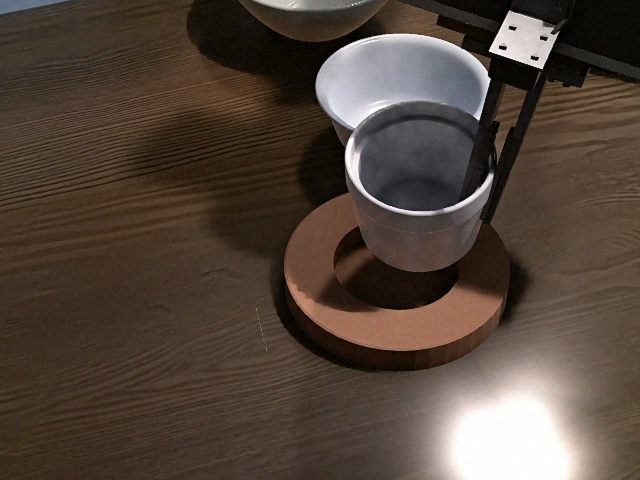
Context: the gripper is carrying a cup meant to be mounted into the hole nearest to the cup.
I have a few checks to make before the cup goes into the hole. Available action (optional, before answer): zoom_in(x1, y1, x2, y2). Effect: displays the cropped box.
zoom_in(300, 70, 580, 350)
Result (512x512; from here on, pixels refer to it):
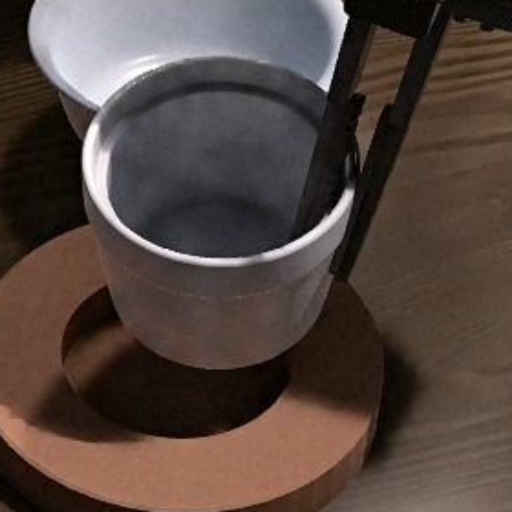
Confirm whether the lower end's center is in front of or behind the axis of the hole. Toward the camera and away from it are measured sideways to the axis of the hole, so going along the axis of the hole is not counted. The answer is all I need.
Behind
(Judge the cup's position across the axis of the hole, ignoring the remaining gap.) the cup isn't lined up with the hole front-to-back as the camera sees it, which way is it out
back, away from the camera
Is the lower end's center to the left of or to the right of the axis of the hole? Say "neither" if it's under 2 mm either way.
Right
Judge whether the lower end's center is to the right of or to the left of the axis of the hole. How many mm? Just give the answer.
Right, 12.0 mm
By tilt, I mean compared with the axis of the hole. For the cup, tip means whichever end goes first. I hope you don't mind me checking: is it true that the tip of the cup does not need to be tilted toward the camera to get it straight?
No
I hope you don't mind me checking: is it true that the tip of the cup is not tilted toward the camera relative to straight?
Yes
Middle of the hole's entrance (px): [176, 350]
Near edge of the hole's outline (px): [170, 438]
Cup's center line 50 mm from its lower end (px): [219, 188]
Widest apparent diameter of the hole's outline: 233 px
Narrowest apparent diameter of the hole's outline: 168 px
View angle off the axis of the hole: 43.4 degrees
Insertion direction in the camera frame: [0.01, 0.70, 0.71]
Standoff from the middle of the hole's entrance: 17.9 mm
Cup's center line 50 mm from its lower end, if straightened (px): [226, 172]
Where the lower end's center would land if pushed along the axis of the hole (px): [214, 322]
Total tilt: 8.5 degrees
